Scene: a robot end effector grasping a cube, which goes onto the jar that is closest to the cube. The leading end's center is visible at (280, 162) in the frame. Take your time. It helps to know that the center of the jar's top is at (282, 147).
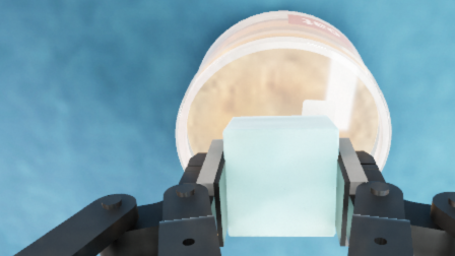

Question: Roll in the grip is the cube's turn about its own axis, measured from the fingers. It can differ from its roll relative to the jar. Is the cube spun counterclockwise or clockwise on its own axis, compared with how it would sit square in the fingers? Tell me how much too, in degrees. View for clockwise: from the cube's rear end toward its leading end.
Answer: 0 degrees
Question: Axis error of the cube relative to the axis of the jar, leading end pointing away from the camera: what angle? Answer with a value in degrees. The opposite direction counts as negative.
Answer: 18
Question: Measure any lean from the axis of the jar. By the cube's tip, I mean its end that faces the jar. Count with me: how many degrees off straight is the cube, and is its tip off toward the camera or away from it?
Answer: 18 degrees, away from the camera.
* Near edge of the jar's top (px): (280, 39)
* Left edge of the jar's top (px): (176, 149)
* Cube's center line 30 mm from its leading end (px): (281, 184)
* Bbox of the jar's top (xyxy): [175, 39, 390, 229]
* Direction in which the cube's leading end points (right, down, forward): [0.04, -0.26, 0.97]
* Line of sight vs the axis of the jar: 30 degrees
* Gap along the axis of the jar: 12 mm
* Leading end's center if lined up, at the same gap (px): (282, 162)
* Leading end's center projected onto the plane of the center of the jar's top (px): (280, 147)
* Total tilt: 18 degrees
